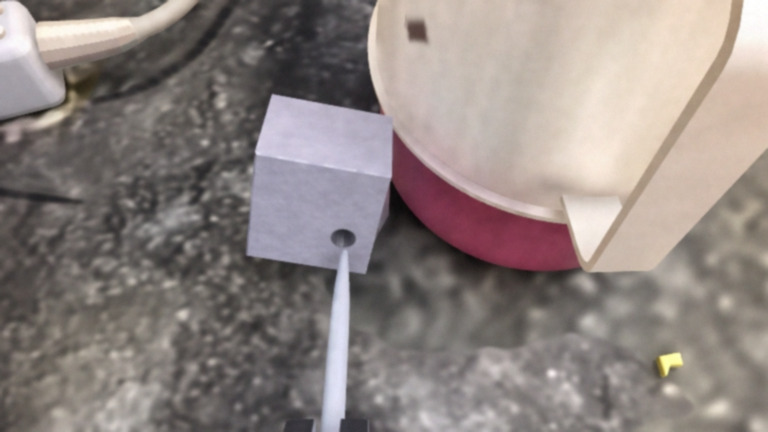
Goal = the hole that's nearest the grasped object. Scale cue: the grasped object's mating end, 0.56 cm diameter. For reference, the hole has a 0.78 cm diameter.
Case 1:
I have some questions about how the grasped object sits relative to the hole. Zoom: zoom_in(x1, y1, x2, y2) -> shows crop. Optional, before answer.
zoom_in(270, 230, 390, 350)
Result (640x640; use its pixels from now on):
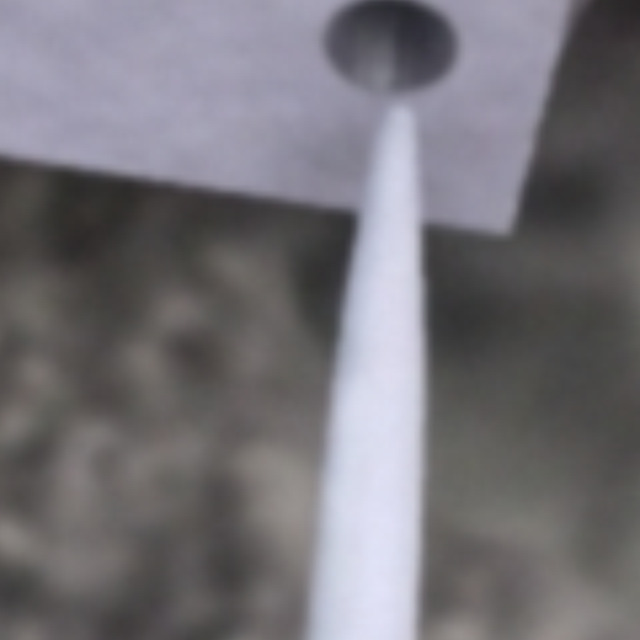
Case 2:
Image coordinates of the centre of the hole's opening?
[391, 44]
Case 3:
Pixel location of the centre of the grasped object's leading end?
[396, 119]
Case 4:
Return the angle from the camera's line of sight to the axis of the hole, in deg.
43
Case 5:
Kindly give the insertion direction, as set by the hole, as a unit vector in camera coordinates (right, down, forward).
[0.02, -0.65, 0.76]
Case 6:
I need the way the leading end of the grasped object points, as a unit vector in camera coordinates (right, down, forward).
[0.00, -0.68, 0.73]
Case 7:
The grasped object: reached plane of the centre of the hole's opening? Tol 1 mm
Yes
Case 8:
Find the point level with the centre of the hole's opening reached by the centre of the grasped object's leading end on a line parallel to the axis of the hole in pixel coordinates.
[397, 114]
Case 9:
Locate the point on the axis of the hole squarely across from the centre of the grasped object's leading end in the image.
[390, 49]
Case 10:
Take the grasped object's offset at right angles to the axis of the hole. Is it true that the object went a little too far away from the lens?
Yes
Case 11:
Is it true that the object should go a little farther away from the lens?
No
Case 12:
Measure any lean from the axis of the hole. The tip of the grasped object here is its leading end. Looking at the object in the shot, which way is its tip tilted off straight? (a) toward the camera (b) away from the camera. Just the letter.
a
